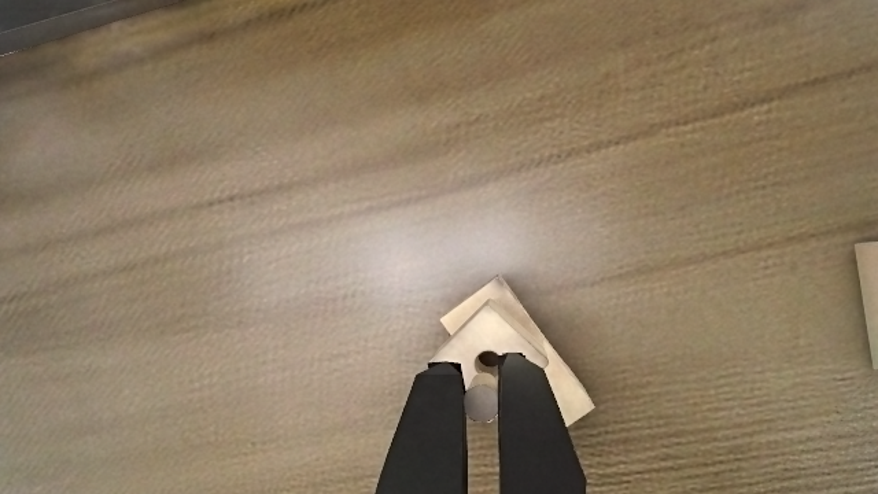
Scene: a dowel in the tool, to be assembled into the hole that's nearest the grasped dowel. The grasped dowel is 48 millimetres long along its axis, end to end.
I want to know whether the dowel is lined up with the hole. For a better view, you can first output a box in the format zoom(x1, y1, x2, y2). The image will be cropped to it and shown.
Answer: zoom(430, 290, 570, 430)
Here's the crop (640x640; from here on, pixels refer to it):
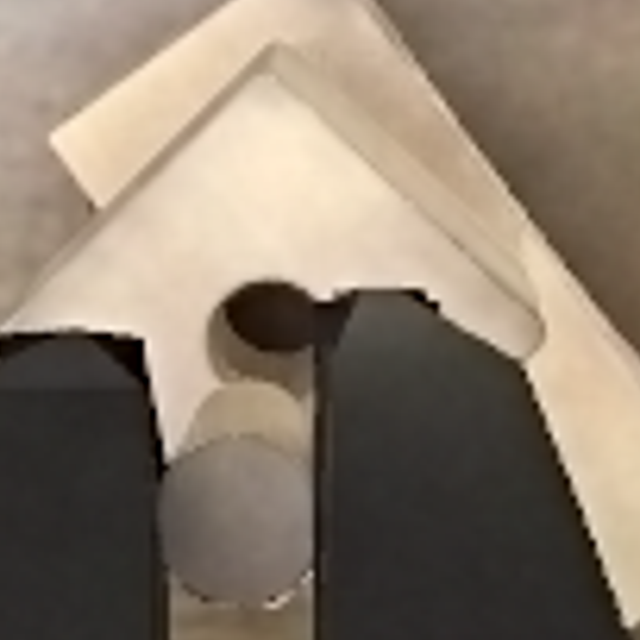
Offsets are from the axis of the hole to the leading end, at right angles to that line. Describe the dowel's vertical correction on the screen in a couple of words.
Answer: Move it up
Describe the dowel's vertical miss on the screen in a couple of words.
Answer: Too far down
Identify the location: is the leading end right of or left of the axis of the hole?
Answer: left
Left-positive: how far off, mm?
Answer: 1.3 mm
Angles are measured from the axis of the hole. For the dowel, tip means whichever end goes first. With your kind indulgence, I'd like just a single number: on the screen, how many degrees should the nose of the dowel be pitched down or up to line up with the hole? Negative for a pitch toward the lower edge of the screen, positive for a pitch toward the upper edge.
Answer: +9°
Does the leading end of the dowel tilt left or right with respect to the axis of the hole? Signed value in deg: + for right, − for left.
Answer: -2
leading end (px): [250, 445]
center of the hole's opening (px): [270, 344]
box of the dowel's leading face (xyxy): [186, 380, 313, 510]
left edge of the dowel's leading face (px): [186, 443]
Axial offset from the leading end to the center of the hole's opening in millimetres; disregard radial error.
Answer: Hard to tell when looking along the axis: about 0 to 9 mm. A side view would settle it.
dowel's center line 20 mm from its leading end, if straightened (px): [237, 521]
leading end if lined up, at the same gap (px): [268, 356]
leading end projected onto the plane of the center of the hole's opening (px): [252, 429]
